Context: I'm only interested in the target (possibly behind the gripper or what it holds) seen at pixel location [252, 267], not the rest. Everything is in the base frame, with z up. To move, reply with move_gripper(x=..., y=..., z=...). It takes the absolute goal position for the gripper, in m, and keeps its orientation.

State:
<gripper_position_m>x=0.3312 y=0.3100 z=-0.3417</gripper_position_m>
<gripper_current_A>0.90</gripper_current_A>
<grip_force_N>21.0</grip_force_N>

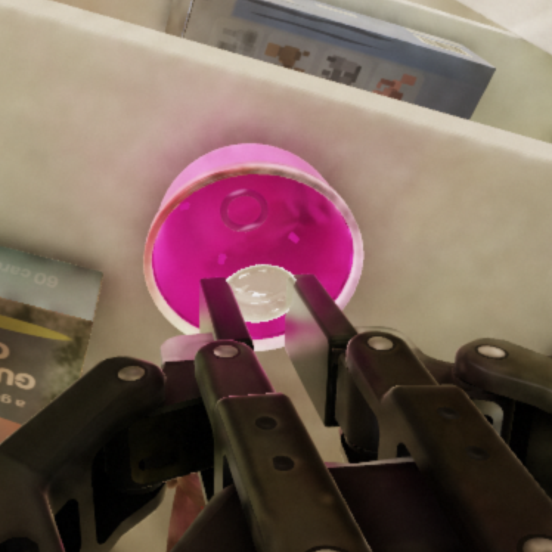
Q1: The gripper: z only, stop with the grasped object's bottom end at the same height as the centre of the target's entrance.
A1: move_gripper(x=0.3312, y=0.3100, z=-0.3498)
